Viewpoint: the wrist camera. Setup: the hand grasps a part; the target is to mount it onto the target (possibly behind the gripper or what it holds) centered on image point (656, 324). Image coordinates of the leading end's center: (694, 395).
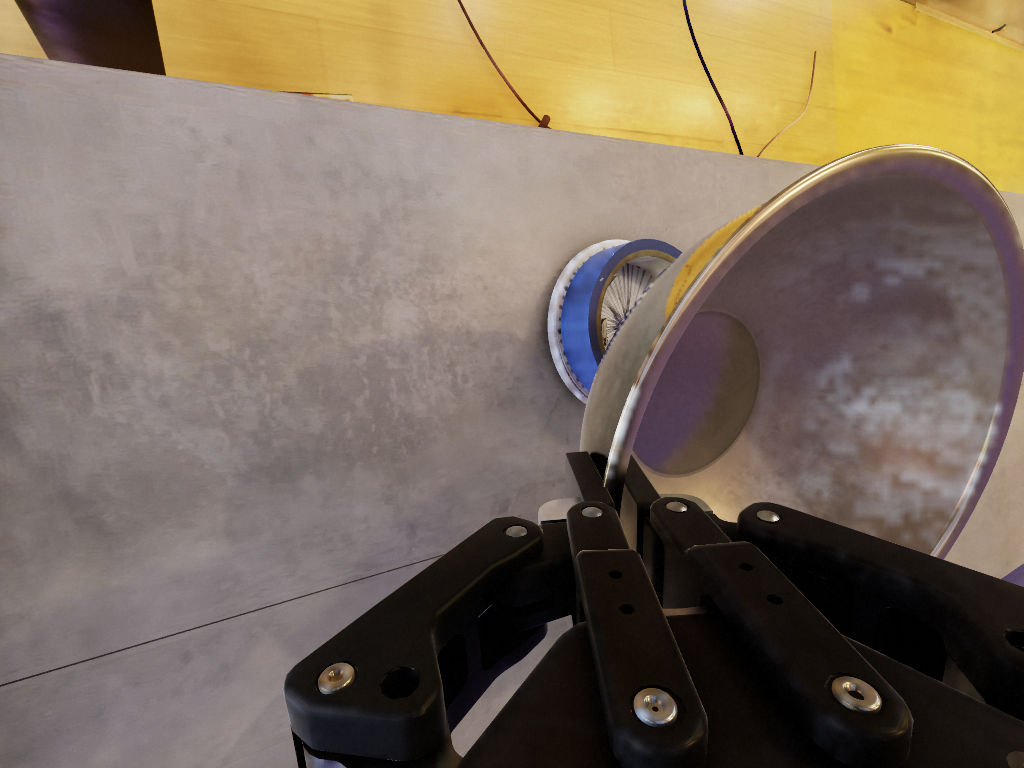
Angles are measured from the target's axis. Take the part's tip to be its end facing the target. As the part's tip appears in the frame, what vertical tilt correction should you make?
Tip tilted down
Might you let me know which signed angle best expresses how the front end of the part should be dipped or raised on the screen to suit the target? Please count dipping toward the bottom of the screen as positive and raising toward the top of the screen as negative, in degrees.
+14.0°
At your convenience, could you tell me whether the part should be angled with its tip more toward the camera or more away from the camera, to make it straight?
Toward
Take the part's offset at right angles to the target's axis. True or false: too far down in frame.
True
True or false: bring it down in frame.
False
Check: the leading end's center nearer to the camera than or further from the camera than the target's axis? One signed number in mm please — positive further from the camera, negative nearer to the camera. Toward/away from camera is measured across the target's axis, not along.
-20.3
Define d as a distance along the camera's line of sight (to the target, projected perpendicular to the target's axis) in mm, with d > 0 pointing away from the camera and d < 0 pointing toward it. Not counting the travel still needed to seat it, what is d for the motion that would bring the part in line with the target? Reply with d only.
20.3
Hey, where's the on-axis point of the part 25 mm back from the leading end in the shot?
(735, 412)
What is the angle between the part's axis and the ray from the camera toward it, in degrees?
46.4 deg
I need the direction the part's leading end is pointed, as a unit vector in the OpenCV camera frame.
[-0.40, -0.28, 0.87]
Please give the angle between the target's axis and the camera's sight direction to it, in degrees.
44.6 deg
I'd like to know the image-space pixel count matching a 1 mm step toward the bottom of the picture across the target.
1.8
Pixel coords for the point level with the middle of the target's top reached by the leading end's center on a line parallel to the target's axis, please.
(628, 390)
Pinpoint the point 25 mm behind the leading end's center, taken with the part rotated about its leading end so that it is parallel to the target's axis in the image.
(740, 398)
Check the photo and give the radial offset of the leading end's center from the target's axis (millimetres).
41.7 mm
